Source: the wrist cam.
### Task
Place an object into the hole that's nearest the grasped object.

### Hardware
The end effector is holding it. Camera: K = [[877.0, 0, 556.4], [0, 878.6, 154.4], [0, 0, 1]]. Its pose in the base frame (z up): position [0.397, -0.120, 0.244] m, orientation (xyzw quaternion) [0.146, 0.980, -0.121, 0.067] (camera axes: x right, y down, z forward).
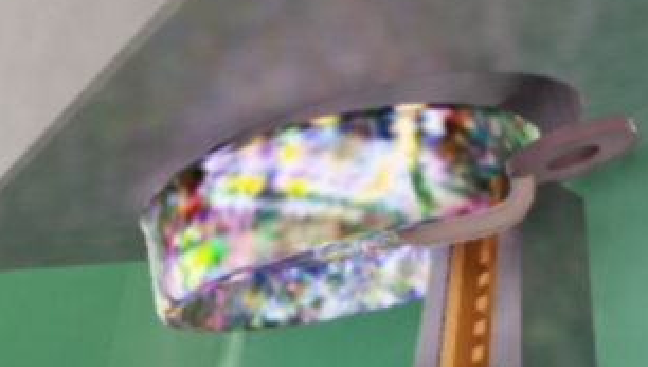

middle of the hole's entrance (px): [394, 158]
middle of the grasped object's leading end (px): [352, 177]
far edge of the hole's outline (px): [401, 206]
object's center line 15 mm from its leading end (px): [368, 252]
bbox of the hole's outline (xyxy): [182, 72, 584, 223]
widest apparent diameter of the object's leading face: 398 px
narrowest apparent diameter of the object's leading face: 120 px
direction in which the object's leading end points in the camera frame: [-0.26, -0.92, 0.27]
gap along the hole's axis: 2 mm
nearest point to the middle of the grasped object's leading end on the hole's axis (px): [396, 166]
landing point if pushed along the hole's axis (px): [350, 169]

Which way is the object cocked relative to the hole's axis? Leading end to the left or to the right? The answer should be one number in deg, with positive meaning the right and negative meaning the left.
0

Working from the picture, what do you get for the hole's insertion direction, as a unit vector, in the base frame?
[0.00, -1.00, 0.00]

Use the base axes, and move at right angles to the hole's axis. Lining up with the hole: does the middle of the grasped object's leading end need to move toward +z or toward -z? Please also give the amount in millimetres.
2 mm -z

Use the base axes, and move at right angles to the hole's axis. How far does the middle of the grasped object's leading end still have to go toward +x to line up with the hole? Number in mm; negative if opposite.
-8

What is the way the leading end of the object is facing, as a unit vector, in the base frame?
[0.00, -1.00, -0.02]

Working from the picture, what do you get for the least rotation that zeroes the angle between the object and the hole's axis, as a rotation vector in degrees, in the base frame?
[-1, 0, 0]

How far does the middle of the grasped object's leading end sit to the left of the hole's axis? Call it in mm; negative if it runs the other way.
9

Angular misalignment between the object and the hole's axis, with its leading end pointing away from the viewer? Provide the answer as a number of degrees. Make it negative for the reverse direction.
1
